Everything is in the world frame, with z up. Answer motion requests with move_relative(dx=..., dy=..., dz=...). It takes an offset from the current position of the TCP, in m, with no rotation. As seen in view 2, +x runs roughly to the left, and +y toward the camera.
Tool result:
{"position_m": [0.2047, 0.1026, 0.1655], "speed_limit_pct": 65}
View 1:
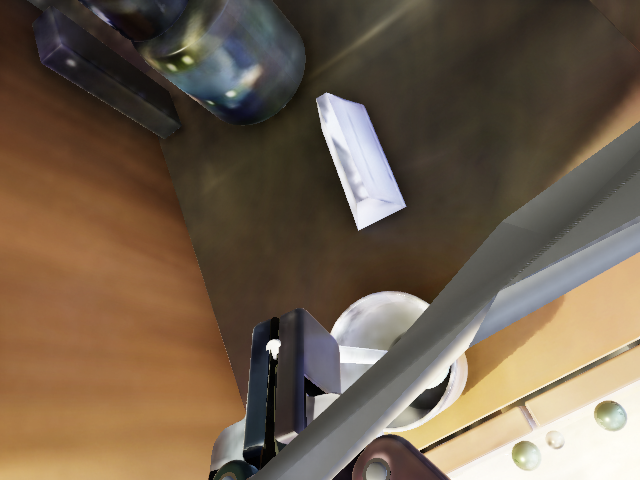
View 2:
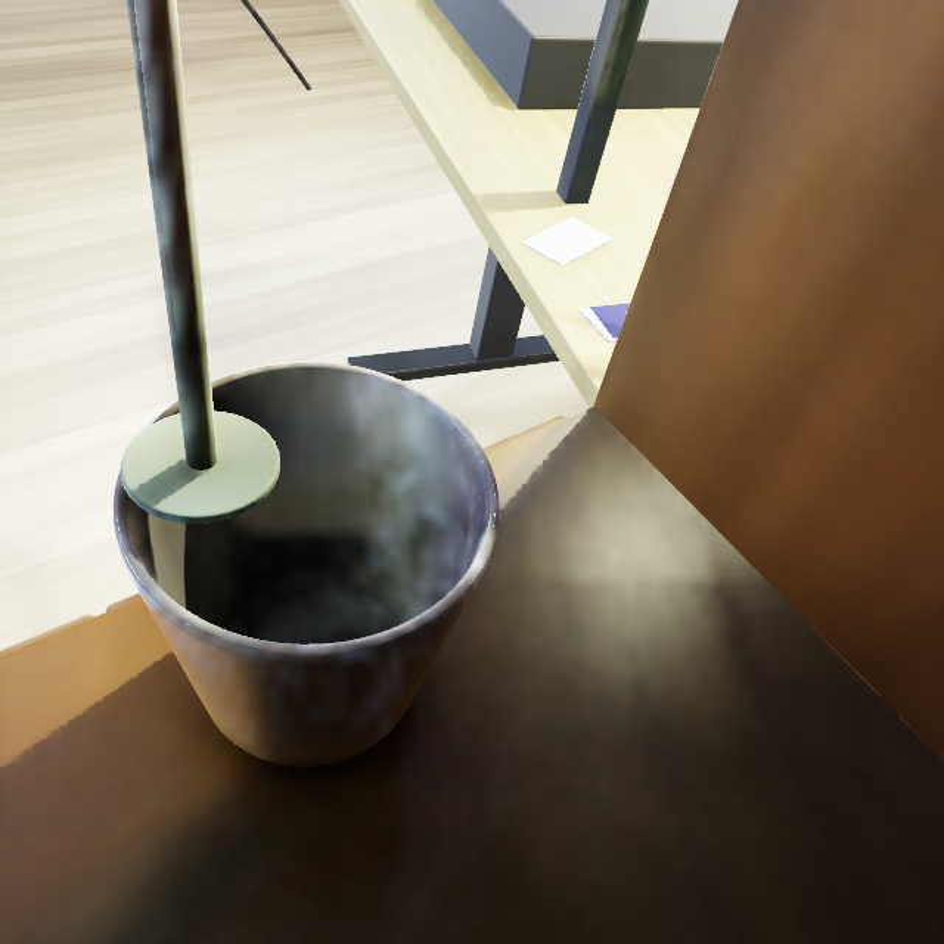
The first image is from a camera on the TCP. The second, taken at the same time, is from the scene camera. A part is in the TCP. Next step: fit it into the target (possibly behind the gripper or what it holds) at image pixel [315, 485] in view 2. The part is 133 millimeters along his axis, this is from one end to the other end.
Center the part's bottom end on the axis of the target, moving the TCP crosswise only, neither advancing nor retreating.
move_relative(dx=-0.0190, dy=-0.0002, dz=0.0000)

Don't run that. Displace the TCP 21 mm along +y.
move_relative(dx=0.0000, dy=0.0210, dz=0.0000)
